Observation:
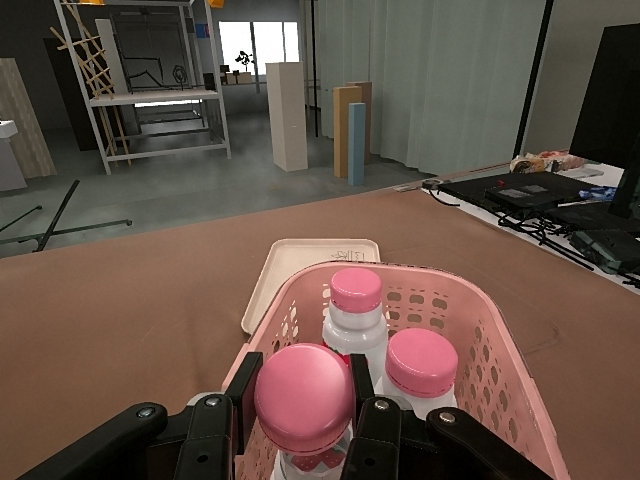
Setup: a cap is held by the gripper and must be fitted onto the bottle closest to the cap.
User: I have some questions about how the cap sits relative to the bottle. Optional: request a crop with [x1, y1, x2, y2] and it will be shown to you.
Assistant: [220, 310, 390, 480]
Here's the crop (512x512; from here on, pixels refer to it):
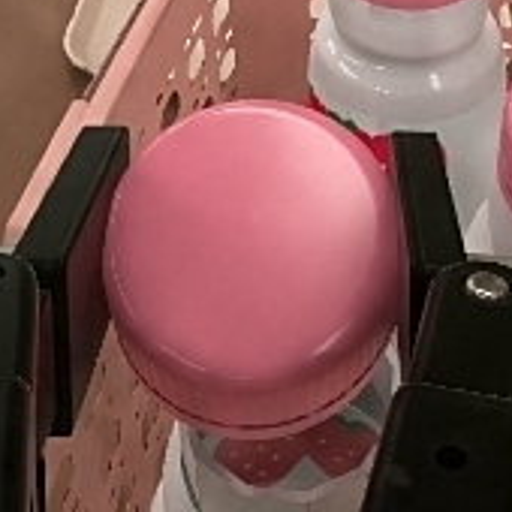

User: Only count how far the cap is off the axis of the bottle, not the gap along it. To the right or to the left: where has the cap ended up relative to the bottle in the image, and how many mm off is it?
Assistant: To the left, 4.0 mm

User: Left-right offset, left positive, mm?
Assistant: 4.0 mm

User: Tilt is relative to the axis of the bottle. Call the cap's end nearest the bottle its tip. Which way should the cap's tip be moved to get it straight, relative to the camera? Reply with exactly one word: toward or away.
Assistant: toward

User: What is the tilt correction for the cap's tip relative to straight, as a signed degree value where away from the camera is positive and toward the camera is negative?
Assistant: -13.7°
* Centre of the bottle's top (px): (290, 383)
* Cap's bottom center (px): (256, 280)
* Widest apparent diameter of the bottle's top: 228 px
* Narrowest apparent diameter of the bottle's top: 213 px
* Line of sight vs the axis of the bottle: 34.2°
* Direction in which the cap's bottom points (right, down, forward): [0.01, 0.76, 0.65]
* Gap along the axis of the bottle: 24.0 mm
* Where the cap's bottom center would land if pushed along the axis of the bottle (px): (264, 390)
